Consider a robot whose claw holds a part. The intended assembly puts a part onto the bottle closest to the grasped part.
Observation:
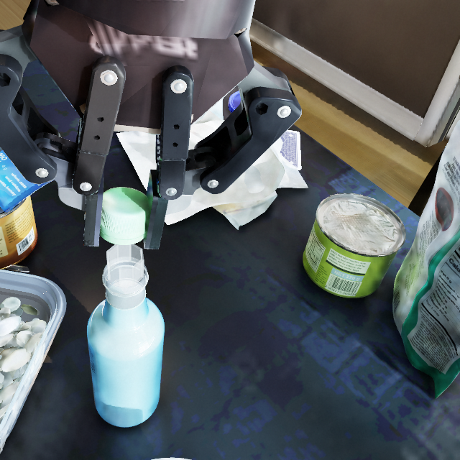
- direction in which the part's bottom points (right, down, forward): [-0.21, 0.78, 0.60]
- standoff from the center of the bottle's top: 18.1 mm
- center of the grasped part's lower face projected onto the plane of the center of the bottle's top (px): (122, 253)
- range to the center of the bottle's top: 27.7 cm
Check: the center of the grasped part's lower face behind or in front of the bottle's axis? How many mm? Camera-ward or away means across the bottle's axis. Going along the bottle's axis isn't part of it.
1.6 mm behind
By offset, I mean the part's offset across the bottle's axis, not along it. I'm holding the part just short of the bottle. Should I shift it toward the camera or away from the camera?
I should shift it toward the camera.
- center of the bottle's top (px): (125, 255)
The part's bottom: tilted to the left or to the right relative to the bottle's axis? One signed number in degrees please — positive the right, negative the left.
-5.4
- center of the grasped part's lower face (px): (122, 229)
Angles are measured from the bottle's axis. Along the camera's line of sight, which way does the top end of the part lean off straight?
Away from the camera
